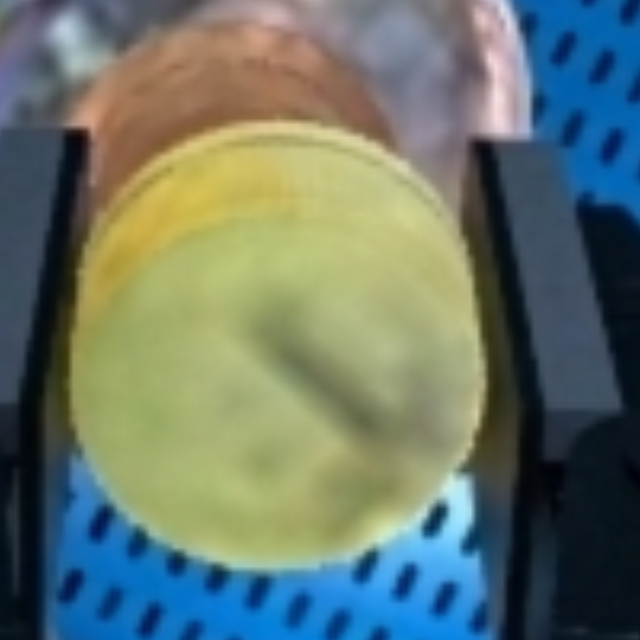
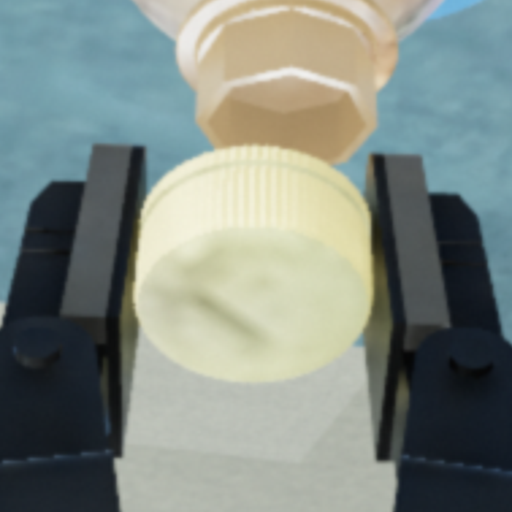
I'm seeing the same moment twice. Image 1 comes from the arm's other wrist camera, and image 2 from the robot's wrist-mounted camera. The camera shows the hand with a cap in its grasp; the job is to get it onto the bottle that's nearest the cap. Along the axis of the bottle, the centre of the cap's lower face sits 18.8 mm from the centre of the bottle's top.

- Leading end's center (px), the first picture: x=275, y=303
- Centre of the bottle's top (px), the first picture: x=225, y=229
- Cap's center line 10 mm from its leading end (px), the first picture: x=276, y=368
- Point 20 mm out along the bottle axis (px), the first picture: x=221, y=285
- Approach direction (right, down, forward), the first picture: [-0.08, -0.03, 1.00]
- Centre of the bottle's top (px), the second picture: x=286, y=124
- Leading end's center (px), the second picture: x=255, y=232
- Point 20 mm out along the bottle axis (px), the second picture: x=287, y=246
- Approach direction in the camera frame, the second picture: [-0.03, -0.84, 0.55]
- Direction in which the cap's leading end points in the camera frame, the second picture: [-0.04, -0.69, 0.73]
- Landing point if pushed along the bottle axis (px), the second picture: x=256, y=116
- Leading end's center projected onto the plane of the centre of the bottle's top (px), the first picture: x=275, y=248

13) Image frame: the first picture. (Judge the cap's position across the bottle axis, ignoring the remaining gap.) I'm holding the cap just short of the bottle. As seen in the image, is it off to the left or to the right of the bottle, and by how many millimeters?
To the right, 4.1 mm

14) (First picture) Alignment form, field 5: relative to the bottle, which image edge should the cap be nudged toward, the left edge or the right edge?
Left edge

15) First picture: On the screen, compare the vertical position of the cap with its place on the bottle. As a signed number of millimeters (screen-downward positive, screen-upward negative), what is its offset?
+1.7 mm

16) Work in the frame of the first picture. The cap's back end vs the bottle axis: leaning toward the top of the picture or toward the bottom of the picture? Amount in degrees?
13.6° down

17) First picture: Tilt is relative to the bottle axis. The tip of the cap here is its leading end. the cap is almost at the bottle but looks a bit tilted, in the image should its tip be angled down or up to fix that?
its tip should be angled down.
